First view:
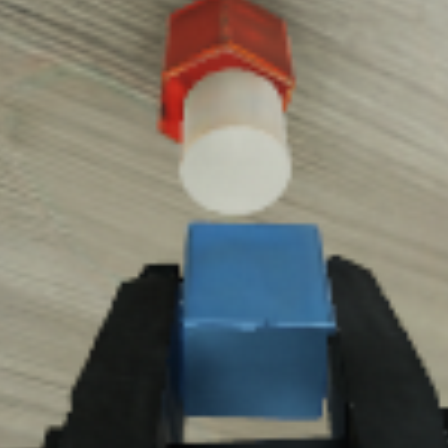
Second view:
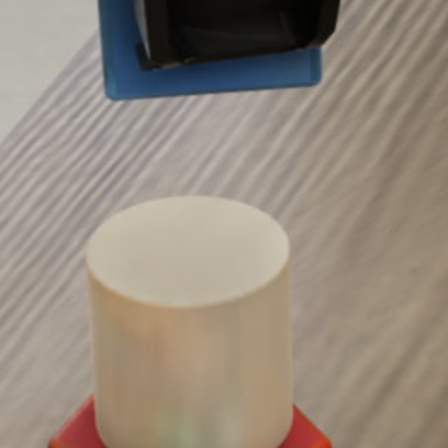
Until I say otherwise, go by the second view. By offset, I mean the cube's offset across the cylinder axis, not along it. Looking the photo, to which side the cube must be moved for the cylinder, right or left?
Left

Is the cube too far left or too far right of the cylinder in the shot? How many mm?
Right, 3.9 mm

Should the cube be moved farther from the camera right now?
No

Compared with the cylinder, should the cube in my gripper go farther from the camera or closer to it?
It should go closer to the camera.
